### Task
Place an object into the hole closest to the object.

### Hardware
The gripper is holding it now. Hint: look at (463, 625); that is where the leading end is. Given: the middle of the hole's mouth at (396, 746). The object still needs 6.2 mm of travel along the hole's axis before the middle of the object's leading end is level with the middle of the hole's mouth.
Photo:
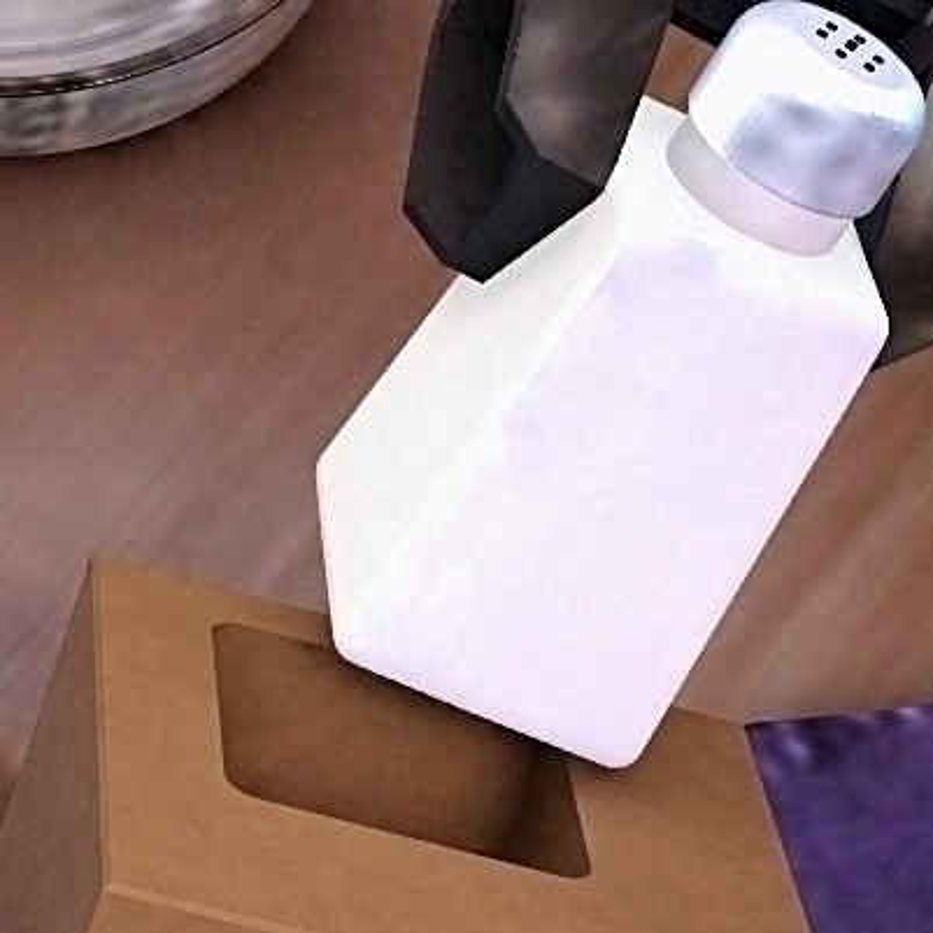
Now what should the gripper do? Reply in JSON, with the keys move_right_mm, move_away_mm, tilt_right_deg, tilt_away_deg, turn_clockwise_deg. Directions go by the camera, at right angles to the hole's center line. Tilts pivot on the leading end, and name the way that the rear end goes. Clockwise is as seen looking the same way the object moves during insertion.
{"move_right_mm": -2.0, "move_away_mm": -20.7, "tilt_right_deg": -12, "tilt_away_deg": 6, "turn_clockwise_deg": 4}

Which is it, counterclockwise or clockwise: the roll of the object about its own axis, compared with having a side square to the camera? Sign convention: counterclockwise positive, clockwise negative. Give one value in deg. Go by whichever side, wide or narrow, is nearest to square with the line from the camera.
23.5

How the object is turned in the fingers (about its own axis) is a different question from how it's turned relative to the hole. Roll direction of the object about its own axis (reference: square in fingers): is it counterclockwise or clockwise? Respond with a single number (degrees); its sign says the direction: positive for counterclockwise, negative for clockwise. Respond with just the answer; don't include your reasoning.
6.6

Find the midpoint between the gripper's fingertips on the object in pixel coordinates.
(668, 319)

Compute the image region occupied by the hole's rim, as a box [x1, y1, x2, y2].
[210, 615, 596, 885]

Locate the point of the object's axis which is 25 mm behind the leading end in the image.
(584, 445)

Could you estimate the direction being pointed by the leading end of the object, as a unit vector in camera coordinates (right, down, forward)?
[-0.45, 0.73, 0.52]

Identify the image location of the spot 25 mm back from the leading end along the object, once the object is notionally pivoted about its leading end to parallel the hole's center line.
(542, 414)

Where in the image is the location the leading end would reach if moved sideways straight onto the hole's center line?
(416, 694)

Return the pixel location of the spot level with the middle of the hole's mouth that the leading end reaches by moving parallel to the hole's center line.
(444, 675)
